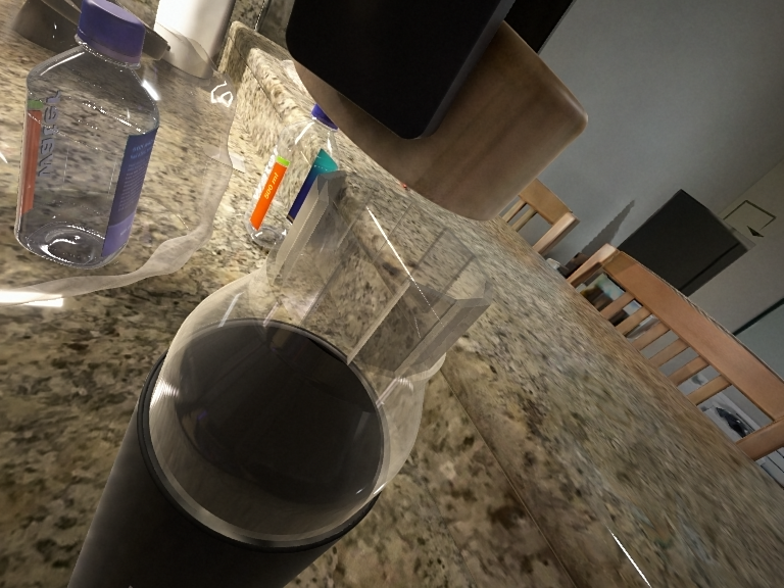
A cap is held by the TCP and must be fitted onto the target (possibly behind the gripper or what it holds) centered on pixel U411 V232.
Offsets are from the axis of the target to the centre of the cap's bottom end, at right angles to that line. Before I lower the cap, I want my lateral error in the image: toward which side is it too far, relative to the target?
The left.
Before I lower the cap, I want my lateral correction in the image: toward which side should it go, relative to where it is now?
The right.
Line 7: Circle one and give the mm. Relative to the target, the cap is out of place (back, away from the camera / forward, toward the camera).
Back, away from the camera, 7.0 mm
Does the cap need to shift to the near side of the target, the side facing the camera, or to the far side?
near
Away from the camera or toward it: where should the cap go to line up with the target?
Toward it
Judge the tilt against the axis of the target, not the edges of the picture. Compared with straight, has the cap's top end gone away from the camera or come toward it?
Toward
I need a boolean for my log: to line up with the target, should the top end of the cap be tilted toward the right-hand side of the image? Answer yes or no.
no
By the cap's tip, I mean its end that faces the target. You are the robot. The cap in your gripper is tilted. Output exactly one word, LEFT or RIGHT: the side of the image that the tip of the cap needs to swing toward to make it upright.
RIGHT
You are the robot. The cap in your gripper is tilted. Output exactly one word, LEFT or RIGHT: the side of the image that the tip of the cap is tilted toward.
LEFT
